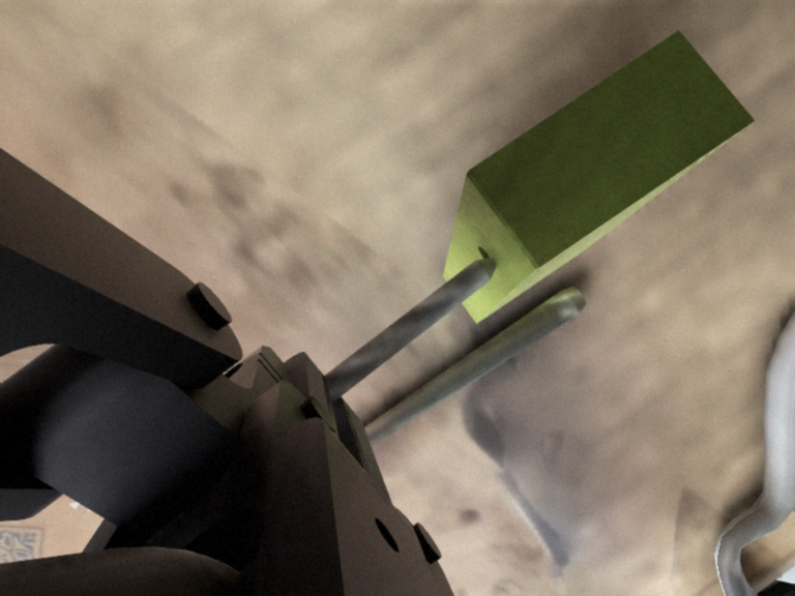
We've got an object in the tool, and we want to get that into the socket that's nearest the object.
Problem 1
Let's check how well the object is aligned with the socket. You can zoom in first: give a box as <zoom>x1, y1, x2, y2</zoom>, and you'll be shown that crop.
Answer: <zoom>380, 170, 580, 370</zoom>
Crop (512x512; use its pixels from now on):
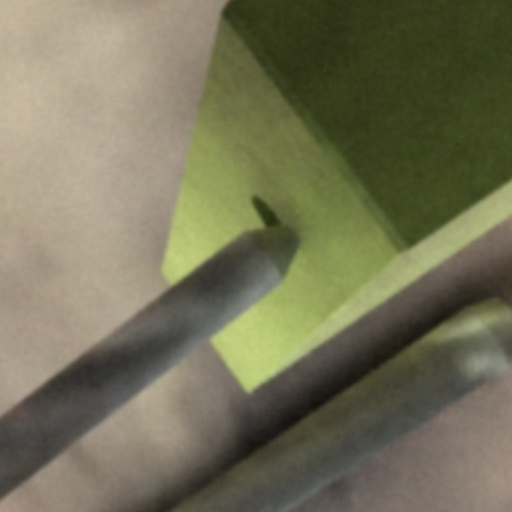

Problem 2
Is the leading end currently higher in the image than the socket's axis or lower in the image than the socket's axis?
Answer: Lower

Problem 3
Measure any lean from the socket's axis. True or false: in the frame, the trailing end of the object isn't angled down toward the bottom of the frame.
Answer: False

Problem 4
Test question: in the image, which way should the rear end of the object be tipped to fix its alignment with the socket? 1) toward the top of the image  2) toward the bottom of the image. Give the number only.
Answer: 1

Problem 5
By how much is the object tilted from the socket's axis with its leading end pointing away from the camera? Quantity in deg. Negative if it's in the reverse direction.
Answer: 1

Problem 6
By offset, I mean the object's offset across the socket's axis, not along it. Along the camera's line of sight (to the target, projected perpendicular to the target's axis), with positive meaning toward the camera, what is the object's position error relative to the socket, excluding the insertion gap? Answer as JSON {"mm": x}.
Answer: {"mm": 6}

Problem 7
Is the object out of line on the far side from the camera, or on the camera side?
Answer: On the camera side, 6 mm.
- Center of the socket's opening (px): (272, 224)
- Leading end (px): (293, 234)
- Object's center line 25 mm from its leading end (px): (37, 430)
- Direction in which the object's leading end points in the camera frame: [0.79, -0.61, 0.06]

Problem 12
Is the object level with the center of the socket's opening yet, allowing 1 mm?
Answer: Yes
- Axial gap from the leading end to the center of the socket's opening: 0.000 m
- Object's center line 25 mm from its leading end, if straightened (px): (26, 414)
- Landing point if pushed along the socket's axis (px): (297, 231)
